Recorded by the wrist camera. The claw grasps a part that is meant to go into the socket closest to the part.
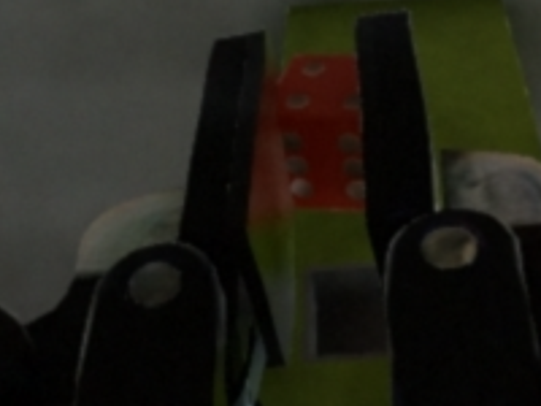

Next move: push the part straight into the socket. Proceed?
No. Tilt the part's tail end 3.6 deg right and 2.4 deg toward the camera, pivoting on its leading end. Twist it 14.2 deg counterclockwise, as seen from its tail end. Then slide it straight in.
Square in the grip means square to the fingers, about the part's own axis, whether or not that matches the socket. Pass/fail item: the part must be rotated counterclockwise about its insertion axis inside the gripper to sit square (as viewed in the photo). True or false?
True
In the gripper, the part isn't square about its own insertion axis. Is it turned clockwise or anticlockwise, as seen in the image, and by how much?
clockwise, 14.8°
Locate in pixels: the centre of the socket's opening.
(366, 308)
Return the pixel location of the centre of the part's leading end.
(348, 176)
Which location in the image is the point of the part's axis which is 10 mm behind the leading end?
(336, 114)
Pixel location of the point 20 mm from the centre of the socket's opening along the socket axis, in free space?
(355, 212)
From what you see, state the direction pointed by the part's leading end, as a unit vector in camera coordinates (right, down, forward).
[0.10, 0.86, 0.50]
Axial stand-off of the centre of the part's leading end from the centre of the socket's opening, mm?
26.8 mm
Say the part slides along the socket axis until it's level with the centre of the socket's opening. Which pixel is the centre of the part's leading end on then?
(364, 310)
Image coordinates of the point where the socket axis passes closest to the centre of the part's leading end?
(351, 174)
